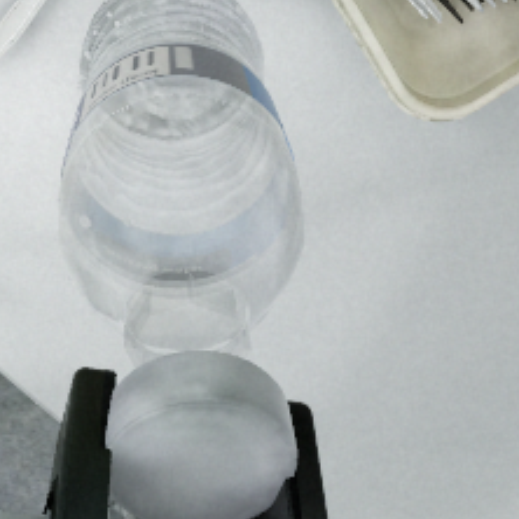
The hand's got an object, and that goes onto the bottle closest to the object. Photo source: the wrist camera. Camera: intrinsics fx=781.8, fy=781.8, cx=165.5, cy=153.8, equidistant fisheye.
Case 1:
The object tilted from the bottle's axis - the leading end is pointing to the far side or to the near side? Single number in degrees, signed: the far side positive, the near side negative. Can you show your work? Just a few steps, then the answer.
Leading end at (196, 418)
10 mm back along its center line: (198, 463)
If it were straight, that would be at (198, 464)
The difference has a component of 0.6 px to the near side
At about 4.41 px/mm, that's 0.6 / 4.41 = 0.1 mm
Its tail end leans asin(0.1 / 10) = 1° that way, so its leading end points to the far side
So: 1

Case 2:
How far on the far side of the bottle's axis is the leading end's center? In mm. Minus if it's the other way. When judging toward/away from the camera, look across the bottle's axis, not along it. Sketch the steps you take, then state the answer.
Leading end at (196, 418), bottle at (189, 349)
Gap along the axis ≈ 25.7 mm
Pushed straight on, it lands at (190, 323)
Its miss has a component of 25.6 px to the near side
Scale that way ≈ 4.15 px/mm
Offset = 25.6 / 4.15 = 6.2 mm
So: -6.2

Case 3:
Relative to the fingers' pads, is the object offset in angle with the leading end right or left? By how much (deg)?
1° right

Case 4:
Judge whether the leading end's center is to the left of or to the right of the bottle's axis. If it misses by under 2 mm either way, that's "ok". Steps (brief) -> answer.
Leading end at (196, 418), bottle at (189, 349)
Gap along the axis ≈ 25.7 mm
Pushed straight on, it lands at (190, 323)
Its miss has a component of 2.6 px right
Scale that way ≈ 5.32 px/mm
Offset = 2.6 / 5.32 = 0.5 mm
So: ok
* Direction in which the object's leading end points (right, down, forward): [-0.01, -0.40, 0.91]
